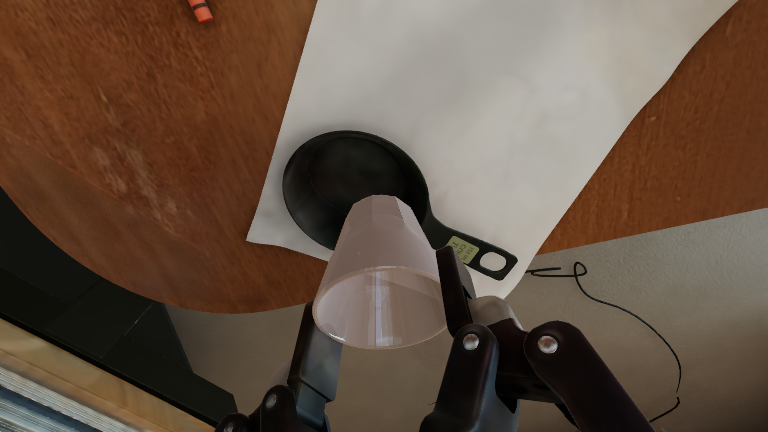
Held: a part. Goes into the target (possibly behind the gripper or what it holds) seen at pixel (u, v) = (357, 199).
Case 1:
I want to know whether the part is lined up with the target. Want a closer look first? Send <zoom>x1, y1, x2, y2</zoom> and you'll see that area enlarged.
<zoom>240, 100, 530, 390</zoom>
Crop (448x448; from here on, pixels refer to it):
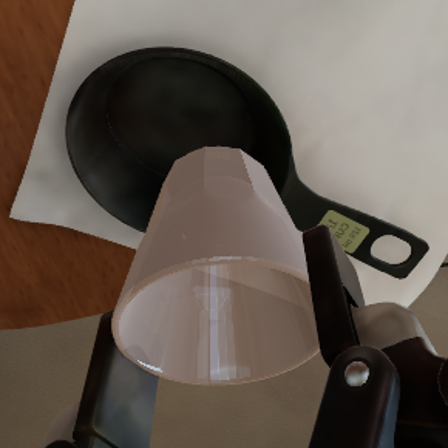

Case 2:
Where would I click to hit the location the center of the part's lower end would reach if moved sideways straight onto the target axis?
(177, 188)

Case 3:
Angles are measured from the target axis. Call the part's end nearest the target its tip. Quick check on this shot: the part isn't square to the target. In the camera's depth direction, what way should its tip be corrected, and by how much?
Away from the camera, 16°

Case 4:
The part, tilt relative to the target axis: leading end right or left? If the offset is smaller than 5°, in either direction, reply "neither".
neither

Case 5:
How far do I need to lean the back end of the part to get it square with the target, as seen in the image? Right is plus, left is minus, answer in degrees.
-2°

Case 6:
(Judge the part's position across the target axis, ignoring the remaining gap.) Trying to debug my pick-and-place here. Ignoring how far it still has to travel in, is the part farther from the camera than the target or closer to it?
Closer

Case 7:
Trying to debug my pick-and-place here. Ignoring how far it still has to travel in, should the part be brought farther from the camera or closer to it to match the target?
Farther

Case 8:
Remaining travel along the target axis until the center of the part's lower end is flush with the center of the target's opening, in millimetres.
31 mm

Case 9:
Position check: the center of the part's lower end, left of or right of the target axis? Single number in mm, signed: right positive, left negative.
+13

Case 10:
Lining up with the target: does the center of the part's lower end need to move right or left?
left

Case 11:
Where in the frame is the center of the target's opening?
(181, 153)

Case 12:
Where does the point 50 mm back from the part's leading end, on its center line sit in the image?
(223, 308)

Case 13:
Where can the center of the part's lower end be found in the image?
(216, 184)

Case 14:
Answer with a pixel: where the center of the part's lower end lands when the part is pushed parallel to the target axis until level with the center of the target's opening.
(214, 150)

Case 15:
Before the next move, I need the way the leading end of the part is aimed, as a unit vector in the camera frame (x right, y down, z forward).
[-0.05, -0.66, 0.75]
